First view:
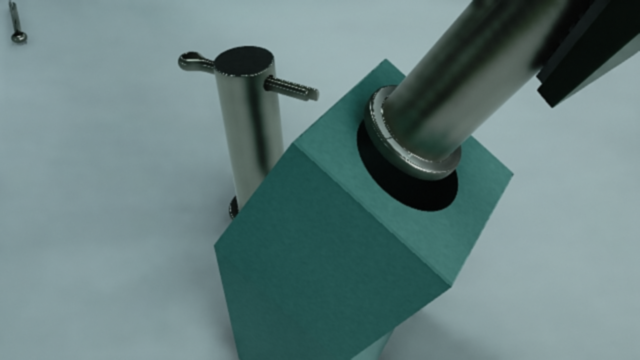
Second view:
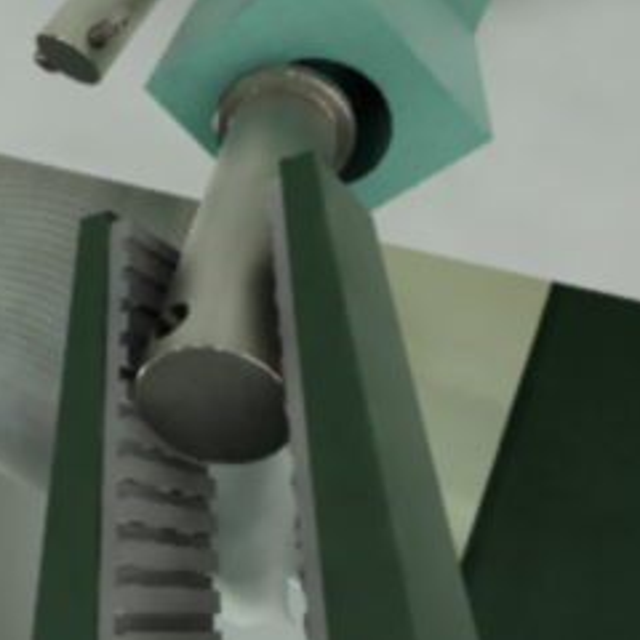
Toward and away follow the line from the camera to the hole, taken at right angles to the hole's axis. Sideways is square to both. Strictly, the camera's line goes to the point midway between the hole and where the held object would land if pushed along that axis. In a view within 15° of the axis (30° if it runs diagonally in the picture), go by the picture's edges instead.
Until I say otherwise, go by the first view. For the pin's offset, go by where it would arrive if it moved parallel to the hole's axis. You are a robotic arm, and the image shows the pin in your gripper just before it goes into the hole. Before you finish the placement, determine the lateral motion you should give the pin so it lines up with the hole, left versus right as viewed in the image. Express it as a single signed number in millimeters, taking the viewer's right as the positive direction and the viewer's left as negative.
+4 mm

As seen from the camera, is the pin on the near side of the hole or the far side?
far

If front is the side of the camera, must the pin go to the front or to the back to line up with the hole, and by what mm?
To the front, 4 mm.
